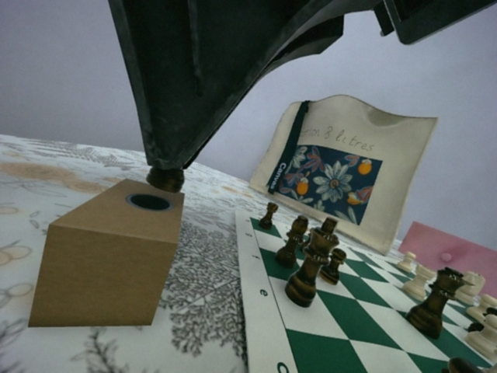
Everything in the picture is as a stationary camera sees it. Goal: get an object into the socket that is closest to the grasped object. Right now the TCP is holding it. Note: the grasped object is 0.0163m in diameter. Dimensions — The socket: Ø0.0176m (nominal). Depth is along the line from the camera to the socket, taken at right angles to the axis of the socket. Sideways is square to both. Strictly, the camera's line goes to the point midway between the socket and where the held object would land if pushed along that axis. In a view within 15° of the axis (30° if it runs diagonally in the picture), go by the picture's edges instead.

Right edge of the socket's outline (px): (170, 205)
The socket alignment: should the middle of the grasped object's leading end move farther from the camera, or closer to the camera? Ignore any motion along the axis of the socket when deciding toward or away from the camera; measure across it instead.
Farther
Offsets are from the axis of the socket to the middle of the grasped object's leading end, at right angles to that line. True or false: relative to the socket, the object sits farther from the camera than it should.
False
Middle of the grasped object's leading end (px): (163, 185)
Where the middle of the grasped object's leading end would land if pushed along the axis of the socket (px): (157, 205)
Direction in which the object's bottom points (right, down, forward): [-0.46, 0.88, 0.10]
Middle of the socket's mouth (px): (151, 202)
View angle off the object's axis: 73°
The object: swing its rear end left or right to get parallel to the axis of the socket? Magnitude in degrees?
7° left
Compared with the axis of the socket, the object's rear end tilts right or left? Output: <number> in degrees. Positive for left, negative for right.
-7
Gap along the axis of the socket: 10.5 mm
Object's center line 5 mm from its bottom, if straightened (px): (166, 175)
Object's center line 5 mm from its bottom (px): (167, 176)
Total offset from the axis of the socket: 4.1 mm
